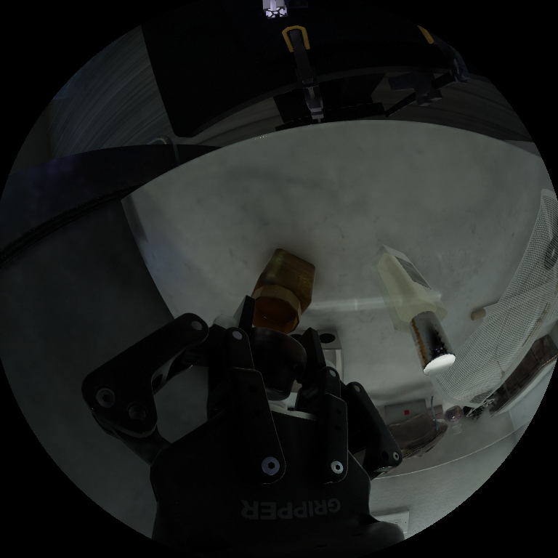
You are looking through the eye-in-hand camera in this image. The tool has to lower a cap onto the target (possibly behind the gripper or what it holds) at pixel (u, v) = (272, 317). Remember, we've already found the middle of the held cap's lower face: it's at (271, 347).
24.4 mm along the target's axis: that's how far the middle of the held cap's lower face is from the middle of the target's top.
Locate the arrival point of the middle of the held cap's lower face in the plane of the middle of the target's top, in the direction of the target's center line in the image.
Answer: (278, 321)

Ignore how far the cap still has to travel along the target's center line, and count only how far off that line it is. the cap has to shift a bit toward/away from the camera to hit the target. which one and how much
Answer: toward, 1.8 mm

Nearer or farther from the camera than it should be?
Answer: farther

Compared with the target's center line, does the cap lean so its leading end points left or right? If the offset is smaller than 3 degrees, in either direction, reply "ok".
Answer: ok

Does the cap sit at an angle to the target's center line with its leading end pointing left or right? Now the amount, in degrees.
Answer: 0 degrees

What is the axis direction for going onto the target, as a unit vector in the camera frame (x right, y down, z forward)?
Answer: [0.19, -0.53, 0.83]

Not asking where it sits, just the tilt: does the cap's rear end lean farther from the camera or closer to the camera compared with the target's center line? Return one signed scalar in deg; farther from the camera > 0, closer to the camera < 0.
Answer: 7

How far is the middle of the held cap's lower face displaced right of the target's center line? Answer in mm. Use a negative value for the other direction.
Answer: 5.1

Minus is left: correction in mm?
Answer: -5.1 mm

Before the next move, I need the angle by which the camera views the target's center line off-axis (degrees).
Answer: 45

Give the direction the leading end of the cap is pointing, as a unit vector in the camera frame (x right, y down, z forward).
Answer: [0.22, -0.61, 0.76]
